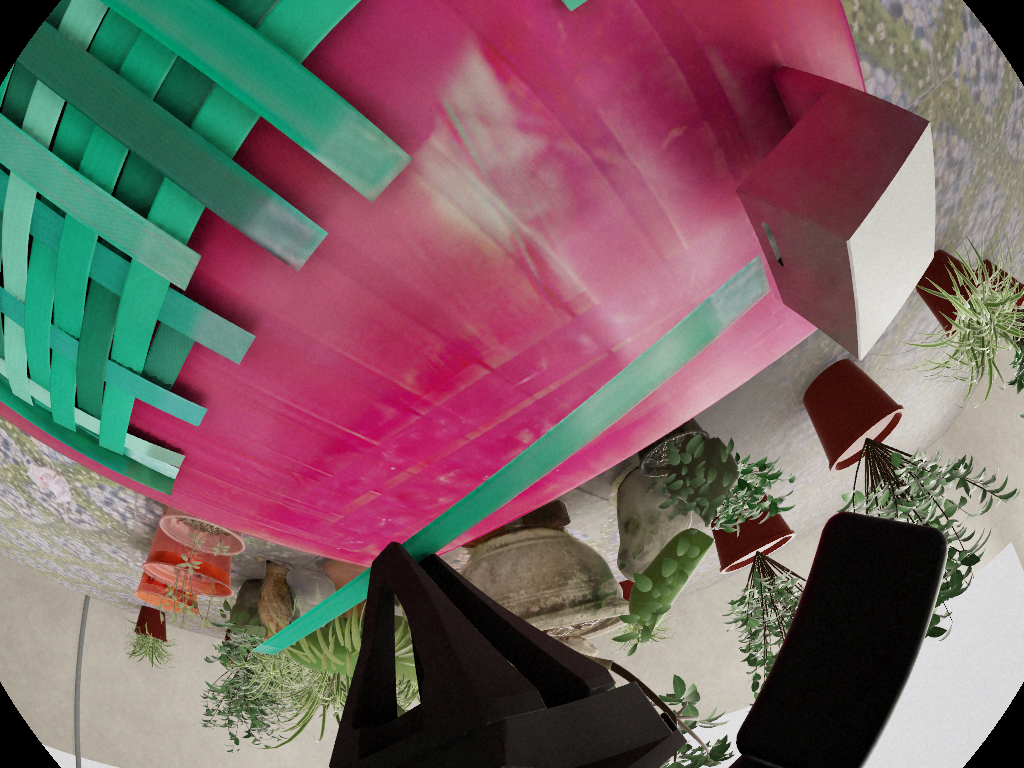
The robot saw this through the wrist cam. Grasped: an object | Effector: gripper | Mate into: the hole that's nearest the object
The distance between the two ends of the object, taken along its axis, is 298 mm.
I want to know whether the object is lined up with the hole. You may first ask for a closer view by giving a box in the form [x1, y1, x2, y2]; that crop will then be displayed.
[610, 140, 860, 390]
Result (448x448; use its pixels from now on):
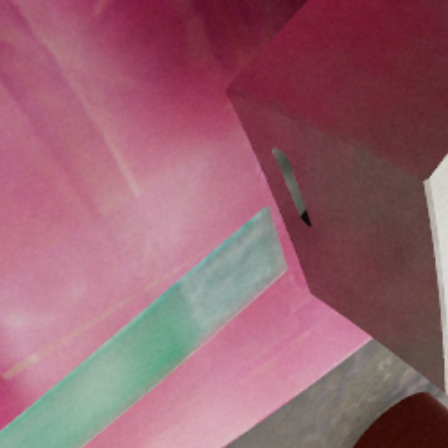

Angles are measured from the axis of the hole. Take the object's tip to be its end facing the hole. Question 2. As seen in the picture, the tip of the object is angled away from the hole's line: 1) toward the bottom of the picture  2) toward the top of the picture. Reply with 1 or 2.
1

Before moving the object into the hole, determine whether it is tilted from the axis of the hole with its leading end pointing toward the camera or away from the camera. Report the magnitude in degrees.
Away, 2°

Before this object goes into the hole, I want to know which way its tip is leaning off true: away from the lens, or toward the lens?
Away from the lens

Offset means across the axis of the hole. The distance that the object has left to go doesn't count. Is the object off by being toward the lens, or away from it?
Away from the lens, 5 mm.

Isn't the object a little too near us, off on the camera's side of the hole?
No
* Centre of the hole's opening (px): (294, 189)
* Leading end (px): (278, 238)
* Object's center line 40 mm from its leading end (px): (92, 406)
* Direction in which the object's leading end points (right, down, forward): [0.72, -0.64, -0.26]
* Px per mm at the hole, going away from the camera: 2.5
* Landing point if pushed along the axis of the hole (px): (301, 212)
